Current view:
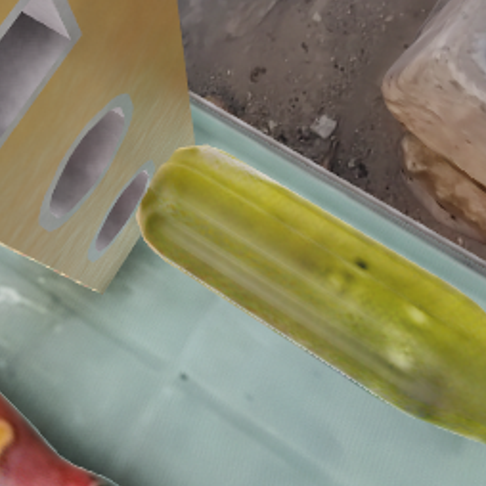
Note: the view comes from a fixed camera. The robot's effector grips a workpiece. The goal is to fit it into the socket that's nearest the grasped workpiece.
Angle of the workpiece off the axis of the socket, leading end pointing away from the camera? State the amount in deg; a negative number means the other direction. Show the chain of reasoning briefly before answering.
If it were straight, the workpiece would be seen about 79° from end-on
It's seen about 77° from end-on
Its back end leans 79 - 77 = 2° towards the camera, so its leading end points away from the camera
Final answer: 2
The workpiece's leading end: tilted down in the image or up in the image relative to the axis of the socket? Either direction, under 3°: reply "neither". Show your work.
Leading end at (160, 185)
50 mm back along its center line: (459, 366)
If it were straight, that would be at (455, 365)
The difference has a component of 0.7 px up in the image
At about 7.16 px/mm, that's 0.7 / 7.16 = 0.1 mm
Its back end leans asin(0.1 / 50) = 0° that way
Final answer: neither
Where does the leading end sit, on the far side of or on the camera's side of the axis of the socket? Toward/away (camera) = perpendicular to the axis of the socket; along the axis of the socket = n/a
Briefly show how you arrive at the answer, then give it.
Leading end at (160, 185), socket at (88, 162)
Gap along the axis ≈ 14.4 mm
Pushed straight in, it lands at (84, 138)
Its miss has a component of 16.1 px towards the camera
Scale that way ≈ 1.75 px/mm
Offset = 16.1 / 1.75 = 9.2 mm
Final answer: camera's side
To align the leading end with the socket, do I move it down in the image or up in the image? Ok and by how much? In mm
down, 3.0 mm
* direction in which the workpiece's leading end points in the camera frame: [-0.84, -0.48, 0.25]
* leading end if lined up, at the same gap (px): (159, 206)
